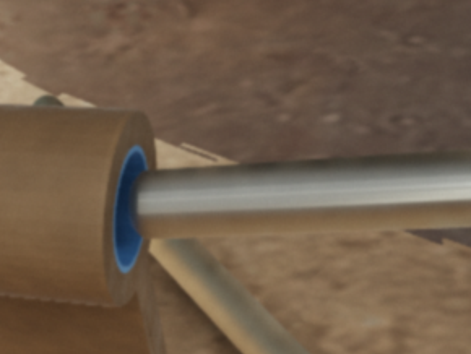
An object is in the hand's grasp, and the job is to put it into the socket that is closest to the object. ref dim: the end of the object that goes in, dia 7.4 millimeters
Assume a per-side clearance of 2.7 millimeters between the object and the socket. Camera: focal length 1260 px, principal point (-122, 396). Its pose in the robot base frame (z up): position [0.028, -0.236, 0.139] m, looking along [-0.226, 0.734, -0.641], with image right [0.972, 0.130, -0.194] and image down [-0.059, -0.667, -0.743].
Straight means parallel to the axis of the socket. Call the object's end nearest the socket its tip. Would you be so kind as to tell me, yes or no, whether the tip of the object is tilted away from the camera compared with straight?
Yes
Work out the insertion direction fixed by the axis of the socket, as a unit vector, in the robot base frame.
[-0.96, 0.28, 0.00]
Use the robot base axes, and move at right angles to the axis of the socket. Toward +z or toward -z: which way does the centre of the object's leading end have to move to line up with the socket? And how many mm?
-z, 2.9 mm
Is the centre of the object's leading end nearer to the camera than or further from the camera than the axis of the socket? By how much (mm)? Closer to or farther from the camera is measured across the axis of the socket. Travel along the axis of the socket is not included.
nearer, 4.3 mm
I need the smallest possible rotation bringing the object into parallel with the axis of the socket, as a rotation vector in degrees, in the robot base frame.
[2, 7, 0]
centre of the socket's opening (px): (131, 209)
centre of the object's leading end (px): (136, 205)
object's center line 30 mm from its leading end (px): (437, 190)
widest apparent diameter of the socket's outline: 117 px
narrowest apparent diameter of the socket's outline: 30 px
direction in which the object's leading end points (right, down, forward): [-0.86, -0.03, 0.51]
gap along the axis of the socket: 1.6 mm
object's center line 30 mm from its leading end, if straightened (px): (437, 226)
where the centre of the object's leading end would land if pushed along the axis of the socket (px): (121, 204)
